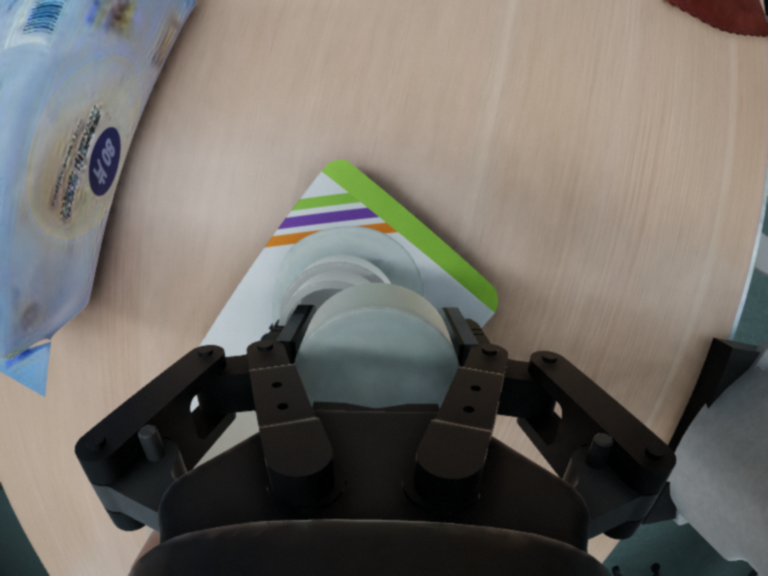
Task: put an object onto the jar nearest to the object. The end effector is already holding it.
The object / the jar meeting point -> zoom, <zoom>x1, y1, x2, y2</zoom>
<zoom>240, 120, 550, 430</zoom>
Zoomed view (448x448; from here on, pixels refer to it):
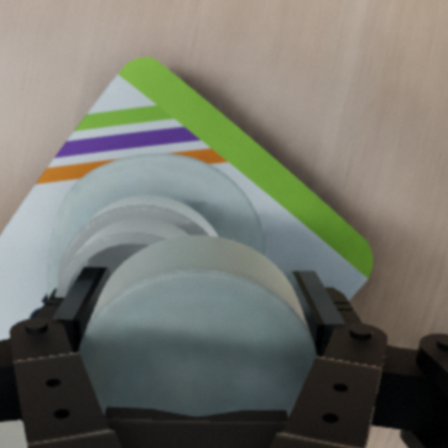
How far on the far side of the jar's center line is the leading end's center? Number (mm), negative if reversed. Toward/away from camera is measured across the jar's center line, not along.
0.5
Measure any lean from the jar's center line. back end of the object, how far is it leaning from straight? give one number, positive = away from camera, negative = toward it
+5°
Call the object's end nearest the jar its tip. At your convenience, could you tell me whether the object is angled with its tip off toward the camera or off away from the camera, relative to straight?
Toward
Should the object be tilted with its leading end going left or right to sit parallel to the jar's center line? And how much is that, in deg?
Right, 1°
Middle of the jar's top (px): (135, 314)
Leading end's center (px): (198, 335)
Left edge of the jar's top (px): (53, 299)
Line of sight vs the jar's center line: 22°
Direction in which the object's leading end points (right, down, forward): [-0.01, -0.32, 0.95]
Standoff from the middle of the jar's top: 5.3 mm
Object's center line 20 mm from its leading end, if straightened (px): (197, 370)
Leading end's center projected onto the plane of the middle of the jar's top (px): (198, 327)
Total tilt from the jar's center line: 5°
